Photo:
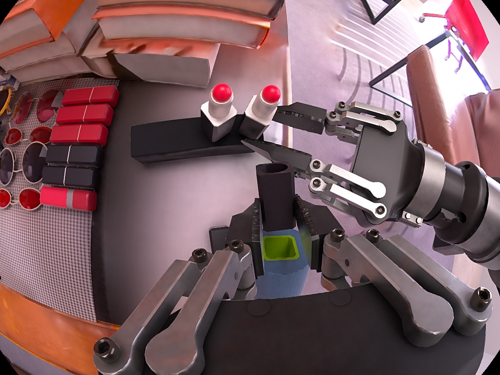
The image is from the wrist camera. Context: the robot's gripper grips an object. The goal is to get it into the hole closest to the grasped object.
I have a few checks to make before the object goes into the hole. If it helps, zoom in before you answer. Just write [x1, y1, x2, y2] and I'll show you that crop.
[160, 150, 340, 330]
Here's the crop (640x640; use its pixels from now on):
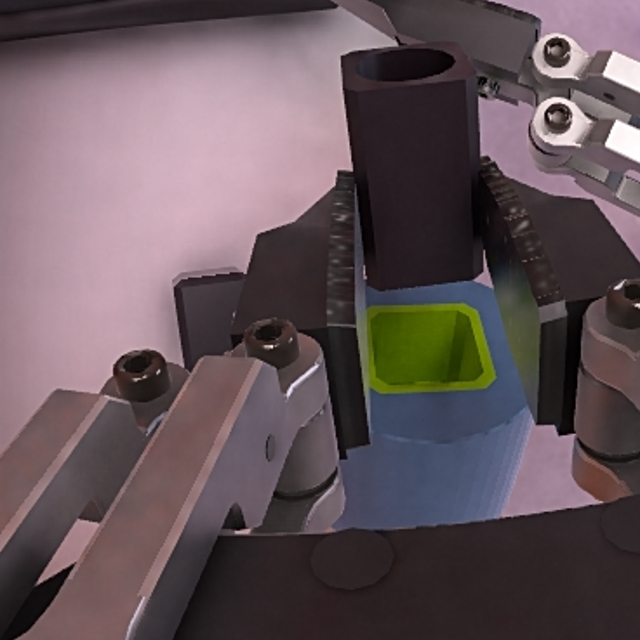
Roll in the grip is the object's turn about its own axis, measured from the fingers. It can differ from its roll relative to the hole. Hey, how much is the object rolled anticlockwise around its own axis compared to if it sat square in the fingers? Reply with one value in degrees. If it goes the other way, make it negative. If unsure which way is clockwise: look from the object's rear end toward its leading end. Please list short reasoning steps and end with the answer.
Across its leading end, its midline runs from (368, 268) to (473, 255)
Square in the fingers, that would run from (368, 267) to (473, 256)
So it's rolled about 1° anticlockwise
Final answer: 1
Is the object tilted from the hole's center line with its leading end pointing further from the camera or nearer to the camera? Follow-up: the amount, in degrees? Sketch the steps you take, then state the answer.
If it were straight, the object would be seen about 53° from end-on
It's seen about 56° from end-on
Its rear end leans 56 - 53 = 3° further from the camera, so its leading end points nearer to the camera
Final answer: Nearer, 3°
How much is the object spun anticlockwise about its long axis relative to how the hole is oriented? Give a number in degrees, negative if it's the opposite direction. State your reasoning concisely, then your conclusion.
Across its leading end, its midline runs from (368, 268) to (473, 255)
Matched to the hole, that would run from (368, 268) to (472, 255)
So it's rolled about 1° clockwise
Final answer: -1
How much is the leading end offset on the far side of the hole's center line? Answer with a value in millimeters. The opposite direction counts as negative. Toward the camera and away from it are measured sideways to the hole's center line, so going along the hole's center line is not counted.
-4.8
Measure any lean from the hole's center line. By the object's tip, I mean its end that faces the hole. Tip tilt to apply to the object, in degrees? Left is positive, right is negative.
+8°
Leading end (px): (421, 262)
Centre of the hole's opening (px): (425, 345)
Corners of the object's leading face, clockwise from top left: (365, 240), (464, 228), (482, 285), (371, 299)
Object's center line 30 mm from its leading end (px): (409, 113)
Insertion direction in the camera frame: [0.00, 0.89, 0.46]
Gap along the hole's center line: 25.8 mm
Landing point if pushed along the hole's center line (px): (410, 359)
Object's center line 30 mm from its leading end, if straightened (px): (433, 117)
